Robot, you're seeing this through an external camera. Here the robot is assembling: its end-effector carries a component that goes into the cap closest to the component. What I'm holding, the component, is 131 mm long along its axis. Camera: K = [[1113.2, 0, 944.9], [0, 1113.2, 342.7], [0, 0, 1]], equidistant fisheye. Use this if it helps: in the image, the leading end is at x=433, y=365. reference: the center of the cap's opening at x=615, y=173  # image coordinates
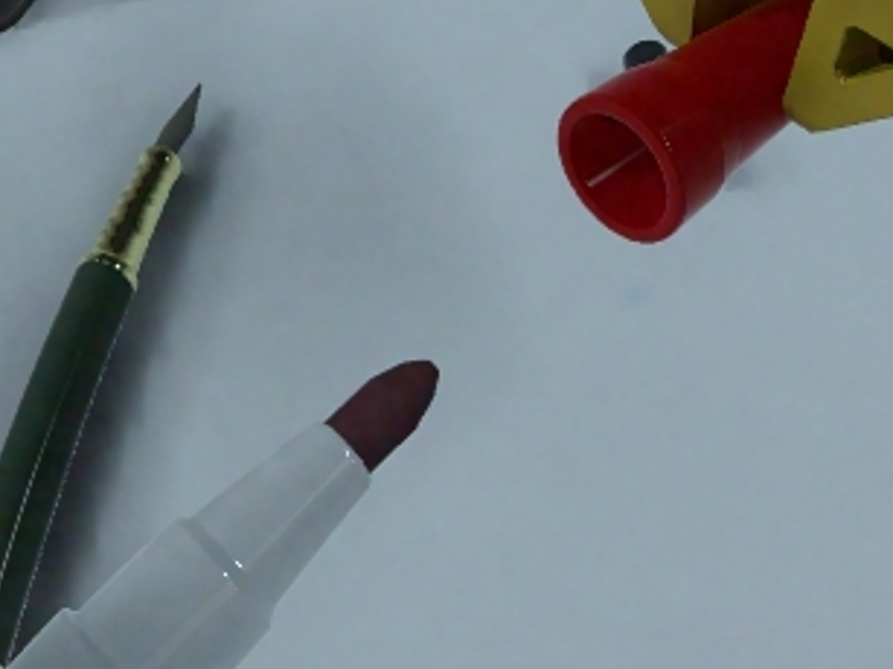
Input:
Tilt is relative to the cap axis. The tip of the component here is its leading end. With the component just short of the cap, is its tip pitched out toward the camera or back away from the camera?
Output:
Out toward the camera
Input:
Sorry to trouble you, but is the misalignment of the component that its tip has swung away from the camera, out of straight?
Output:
No
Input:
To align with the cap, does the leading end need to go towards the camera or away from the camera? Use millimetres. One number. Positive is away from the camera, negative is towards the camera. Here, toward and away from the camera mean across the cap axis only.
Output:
4.0
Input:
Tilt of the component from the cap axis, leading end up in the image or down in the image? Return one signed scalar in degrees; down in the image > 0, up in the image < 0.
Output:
-3
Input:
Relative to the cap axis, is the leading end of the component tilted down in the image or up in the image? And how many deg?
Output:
3° up
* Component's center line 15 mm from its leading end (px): x=275, y=519
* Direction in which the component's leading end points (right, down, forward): [0.51, -0.63, 0.58]
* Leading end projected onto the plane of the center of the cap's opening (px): x=660, y=184
